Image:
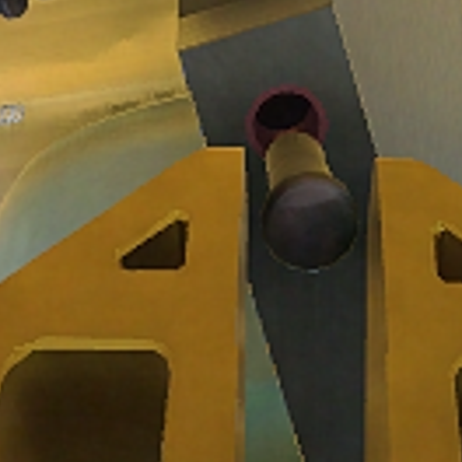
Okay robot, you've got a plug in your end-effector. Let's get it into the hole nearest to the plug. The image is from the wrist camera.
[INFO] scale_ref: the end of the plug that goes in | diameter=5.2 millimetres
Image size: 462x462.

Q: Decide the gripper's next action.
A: It's lined up and straight, so slide it straight in.
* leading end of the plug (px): (294, 159)
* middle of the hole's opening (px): (286, 125)
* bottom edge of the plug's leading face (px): (294, 188)
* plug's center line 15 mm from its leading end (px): (309, 217)
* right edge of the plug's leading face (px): (324, 158)
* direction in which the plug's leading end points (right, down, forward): [-0.06, -0.09, 0.99]
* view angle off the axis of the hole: 15 deg

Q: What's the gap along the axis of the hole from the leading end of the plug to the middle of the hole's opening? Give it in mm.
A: Can't tell exactly from nearly end-on: roughly 3 to 17 mm. A look from the side would settle it.
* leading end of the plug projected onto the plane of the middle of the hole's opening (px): (284, 123)
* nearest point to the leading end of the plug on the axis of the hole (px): (296, 161)
